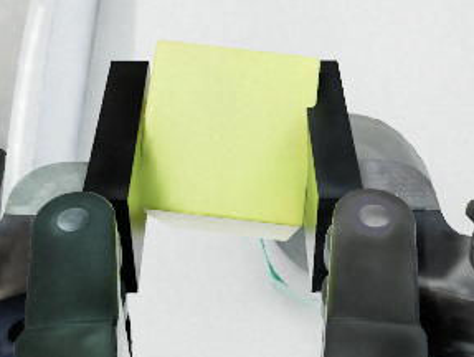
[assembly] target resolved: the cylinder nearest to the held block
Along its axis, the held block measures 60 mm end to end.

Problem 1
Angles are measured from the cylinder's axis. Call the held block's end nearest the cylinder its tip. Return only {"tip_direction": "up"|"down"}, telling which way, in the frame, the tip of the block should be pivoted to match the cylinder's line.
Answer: {"tip_direction": "down"}
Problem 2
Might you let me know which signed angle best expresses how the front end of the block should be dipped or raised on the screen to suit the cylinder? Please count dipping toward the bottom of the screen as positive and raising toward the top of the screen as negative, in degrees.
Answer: +5°
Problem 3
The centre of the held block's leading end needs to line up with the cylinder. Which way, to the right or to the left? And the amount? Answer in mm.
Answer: right, 28 mm
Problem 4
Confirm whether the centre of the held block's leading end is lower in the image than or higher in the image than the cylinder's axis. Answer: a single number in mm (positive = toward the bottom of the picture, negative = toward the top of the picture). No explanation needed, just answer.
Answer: -5
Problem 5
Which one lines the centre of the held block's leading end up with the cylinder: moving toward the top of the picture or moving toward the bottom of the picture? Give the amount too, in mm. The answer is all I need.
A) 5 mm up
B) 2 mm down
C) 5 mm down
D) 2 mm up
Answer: C
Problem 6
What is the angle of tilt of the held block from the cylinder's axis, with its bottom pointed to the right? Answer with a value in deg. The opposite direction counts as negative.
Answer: -1
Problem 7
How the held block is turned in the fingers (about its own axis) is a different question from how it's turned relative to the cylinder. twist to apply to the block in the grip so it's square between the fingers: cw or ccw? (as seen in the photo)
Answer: ccw
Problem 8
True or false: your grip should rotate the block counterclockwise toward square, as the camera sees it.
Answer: True
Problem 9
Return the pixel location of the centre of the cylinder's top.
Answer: (346, 198)
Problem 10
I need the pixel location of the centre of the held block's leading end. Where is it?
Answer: (234, 172)
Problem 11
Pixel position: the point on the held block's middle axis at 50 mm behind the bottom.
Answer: (229, 139)
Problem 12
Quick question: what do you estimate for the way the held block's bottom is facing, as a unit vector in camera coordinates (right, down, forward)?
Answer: [-0.01, 0.25, 0.97]
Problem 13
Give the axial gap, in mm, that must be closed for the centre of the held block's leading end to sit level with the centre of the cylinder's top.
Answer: Can't tell exactly when looking along the axis: about 0 to 20 mm. A side view would settle it.
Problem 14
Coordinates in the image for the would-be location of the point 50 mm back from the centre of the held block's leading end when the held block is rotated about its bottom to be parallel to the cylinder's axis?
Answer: (224, 114)
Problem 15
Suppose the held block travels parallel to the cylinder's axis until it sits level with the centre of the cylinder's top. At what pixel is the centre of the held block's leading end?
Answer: (235, 180)
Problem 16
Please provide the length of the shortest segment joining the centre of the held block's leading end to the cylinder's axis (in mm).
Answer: 28 mm
